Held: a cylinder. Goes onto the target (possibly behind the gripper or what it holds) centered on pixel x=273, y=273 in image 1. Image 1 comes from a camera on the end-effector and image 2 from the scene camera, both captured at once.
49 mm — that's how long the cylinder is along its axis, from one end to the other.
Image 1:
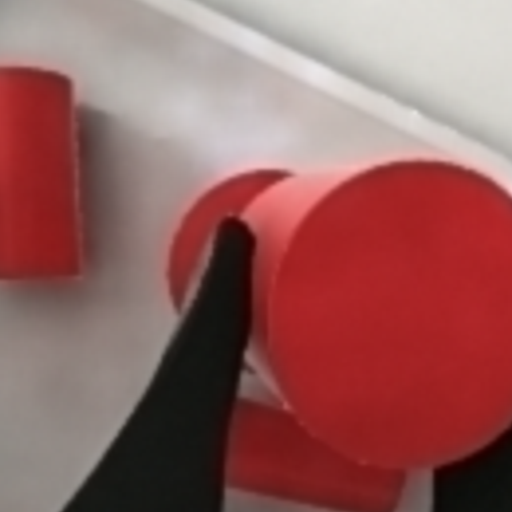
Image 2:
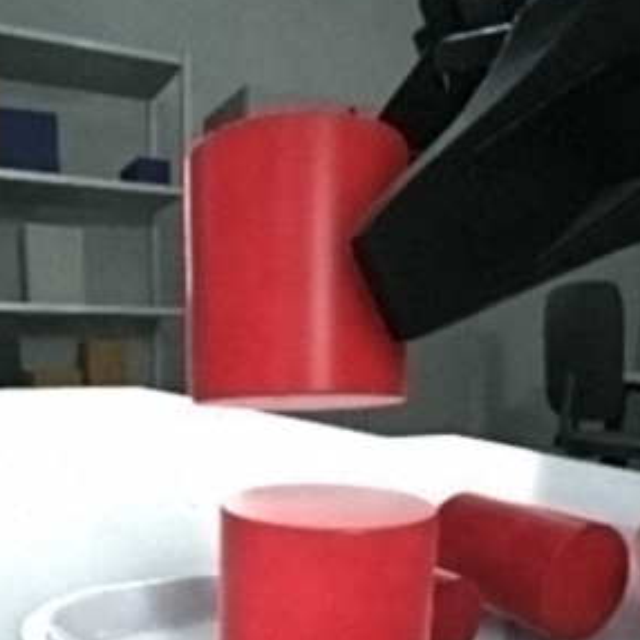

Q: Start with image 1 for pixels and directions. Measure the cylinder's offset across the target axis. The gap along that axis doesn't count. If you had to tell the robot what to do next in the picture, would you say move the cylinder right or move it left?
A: I'd say move it left.
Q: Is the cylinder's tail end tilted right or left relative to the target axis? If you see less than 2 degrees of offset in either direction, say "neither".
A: right
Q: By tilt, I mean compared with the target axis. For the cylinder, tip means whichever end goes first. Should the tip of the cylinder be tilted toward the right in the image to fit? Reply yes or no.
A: yes
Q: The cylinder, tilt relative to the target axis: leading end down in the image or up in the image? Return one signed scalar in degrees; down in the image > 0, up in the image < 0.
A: -5.2
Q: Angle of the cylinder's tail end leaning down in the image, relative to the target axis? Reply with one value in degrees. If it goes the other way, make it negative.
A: 5.2
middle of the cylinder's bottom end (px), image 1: [332, 284]
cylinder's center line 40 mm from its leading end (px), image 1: [400, 311]
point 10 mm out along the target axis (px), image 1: [277, 273]
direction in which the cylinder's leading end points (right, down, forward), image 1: [-0.31, -0.16, 0.94]
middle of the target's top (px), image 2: [326, 501]
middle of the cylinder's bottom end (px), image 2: [296, 403]
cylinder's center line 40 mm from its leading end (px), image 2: [295, 208]
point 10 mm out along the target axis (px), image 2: [328, 454]
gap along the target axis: 20 mm
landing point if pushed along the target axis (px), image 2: [294, 493]
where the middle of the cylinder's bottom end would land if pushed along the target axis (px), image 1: [319, 283]
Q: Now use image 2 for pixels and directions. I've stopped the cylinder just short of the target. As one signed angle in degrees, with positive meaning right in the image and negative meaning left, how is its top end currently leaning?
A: -2.3°
